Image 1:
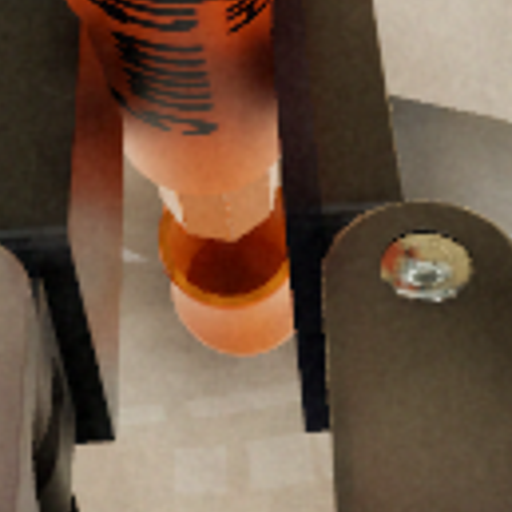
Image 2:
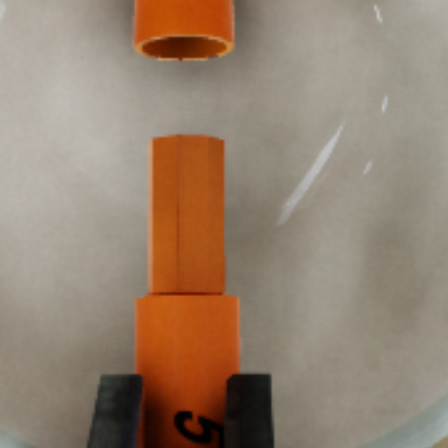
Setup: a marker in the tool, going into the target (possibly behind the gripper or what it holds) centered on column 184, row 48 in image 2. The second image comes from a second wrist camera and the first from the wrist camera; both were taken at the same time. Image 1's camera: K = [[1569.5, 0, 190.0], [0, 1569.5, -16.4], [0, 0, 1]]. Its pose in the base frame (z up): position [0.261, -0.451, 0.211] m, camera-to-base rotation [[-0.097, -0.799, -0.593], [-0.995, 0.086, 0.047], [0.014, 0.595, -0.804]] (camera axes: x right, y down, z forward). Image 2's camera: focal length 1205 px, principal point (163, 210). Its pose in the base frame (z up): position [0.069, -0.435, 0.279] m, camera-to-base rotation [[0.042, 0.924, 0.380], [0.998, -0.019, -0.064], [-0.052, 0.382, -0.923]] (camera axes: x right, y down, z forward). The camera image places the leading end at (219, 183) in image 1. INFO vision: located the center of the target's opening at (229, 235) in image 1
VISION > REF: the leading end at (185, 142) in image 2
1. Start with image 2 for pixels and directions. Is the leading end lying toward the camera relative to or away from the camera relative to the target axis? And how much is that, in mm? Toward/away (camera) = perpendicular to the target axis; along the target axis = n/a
away, 2 mm
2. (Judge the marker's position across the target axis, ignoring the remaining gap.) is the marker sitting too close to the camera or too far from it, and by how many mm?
too far from the camera, 2 mm
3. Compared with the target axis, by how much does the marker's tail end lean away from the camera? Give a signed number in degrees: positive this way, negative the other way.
0
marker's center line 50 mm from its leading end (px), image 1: (188, 18)
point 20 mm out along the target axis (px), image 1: (219, 191)
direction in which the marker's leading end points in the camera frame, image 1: [0.07, 0.39, 0.92]
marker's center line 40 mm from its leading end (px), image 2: (187, 375)
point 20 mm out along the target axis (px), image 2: (185, 161)
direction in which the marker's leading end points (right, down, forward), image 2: [0.00, -0.99, 0.13]
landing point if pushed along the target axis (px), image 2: (184, 51)
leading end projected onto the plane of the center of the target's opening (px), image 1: (227, 220)
